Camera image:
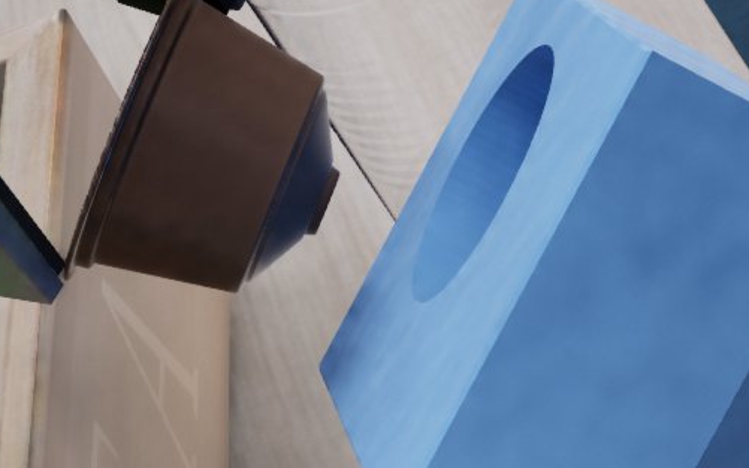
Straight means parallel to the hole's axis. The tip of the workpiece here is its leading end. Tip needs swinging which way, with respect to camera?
Away from the camera.
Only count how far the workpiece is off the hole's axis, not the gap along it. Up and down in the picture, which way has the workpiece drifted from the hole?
Down
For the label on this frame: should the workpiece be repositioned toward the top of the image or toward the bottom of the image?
Top
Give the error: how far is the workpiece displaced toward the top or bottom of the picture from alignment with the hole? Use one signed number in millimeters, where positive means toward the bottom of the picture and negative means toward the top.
+15 mm
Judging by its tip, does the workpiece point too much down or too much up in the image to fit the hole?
up
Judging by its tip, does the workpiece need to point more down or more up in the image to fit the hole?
down
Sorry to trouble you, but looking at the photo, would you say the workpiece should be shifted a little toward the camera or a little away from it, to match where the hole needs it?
toward
